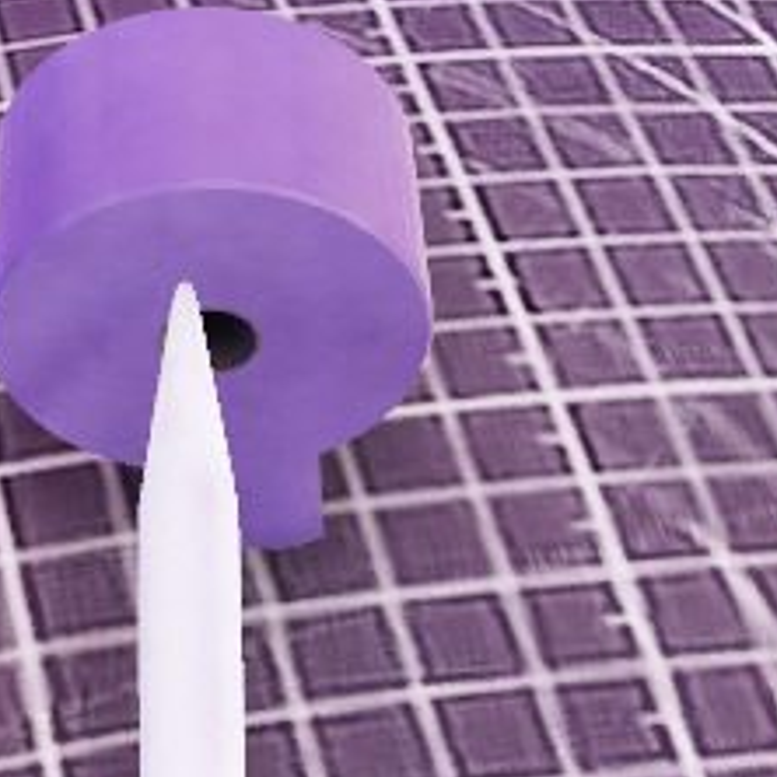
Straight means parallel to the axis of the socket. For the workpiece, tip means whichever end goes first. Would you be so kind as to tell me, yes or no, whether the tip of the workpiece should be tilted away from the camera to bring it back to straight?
Yes

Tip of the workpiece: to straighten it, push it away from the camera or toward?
Away

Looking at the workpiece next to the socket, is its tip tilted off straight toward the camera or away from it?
Its tip is tilted off toward the camera.

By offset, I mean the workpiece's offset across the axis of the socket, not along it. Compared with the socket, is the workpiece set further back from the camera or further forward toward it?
Further forward

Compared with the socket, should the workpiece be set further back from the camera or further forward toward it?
Further back

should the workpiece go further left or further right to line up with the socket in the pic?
further right

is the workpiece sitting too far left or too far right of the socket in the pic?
too far left

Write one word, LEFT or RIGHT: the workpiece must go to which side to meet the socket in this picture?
RIGHT
